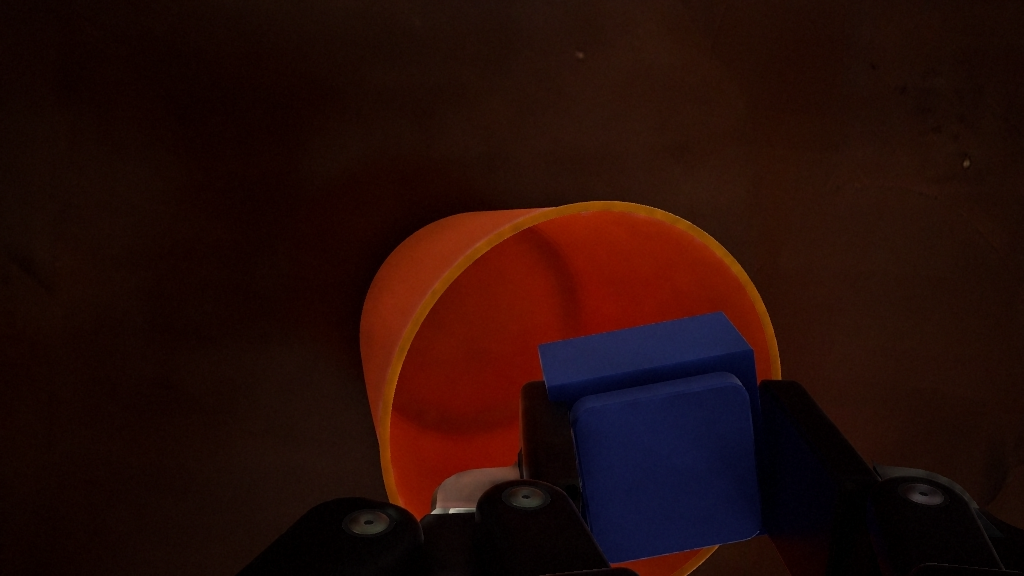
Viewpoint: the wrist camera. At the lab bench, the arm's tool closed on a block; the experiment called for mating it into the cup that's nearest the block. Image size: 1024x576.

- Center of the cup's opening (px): [592, 416]
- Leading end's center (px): [642, 412]
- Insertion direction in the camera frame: [-0.30, -0.18, 0.94]
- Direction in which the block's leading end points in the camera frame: [-0.05, -0.28, 0.96]
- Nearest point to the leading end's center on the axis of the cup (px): [610, 430]
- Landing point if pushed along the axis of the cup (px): [623, 399]
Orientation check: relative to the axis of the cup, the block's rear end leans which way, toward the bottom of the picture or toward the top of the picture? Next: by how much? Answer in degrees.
Down, 5.5°
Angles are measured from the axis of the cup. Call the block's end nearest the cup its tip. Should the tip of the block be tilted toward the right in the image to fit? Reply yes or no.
no
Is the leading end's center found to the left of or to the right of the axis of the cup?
Right
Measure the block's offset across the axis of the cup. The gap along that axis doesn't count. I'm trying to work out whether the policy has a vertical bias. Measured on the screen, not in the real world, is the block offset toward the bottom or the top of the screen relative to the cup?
Top
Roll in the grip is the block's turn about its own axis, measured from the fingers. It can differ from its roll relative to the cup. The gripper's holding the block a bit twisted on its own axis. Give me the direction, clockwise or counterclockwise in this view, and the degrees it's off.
Counterclockwise, 11.6°
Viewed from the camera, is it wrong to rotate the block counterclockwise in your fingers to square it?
Yes
